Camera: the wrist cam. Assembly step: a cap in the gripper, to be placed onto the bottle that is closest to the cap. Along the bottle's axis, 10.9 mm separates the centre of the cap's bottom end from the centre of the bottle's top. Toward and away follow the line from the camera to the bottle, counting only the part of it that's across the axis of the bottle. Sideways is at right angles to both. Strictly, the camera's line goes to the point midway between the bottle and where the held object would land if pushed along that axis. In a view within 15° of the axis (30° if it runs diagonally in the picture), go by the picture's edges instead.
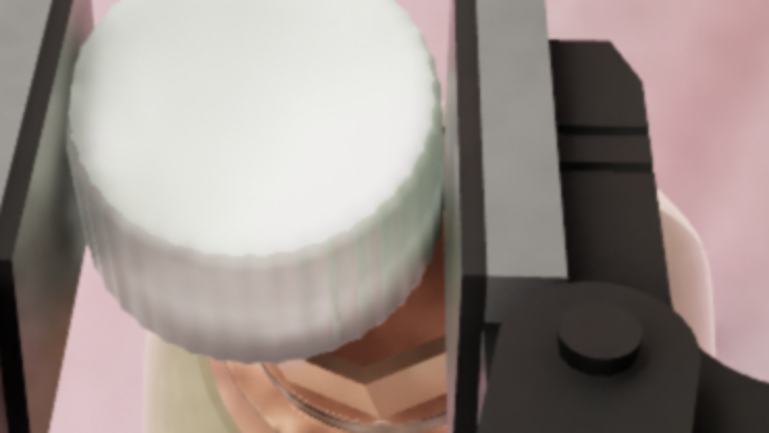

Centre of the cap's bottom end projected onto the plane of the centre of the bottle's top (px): (282, 244)
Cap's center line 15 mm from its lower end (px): (250, 102)

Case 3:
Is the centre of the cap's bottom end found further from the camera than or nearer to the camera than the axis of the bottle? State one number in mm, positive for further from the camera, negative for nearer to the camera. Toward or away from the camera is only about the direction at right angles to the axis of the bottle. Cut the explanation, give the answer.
3.1

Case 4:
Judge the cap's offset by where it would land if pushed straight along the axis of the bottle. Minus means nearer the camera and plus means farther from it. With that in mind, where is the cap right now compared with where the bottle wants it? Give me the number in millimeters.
+3.1 mm

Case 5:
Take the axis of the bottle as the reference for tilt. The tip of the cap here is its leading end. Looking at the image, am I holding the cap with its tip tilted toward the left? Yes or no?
Yes
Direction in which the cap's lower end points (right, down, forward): [0.12, 0.53, 0.84]

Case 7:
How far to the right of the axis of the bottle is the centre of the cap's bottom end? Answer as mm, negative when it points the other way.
-6.3
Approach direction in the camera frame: [0.23, 0.33, 0.92]
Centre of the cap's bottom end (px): (261, 204)

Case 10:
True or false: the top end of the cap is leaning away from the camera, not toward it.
True
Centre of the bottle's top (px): (365, 245)
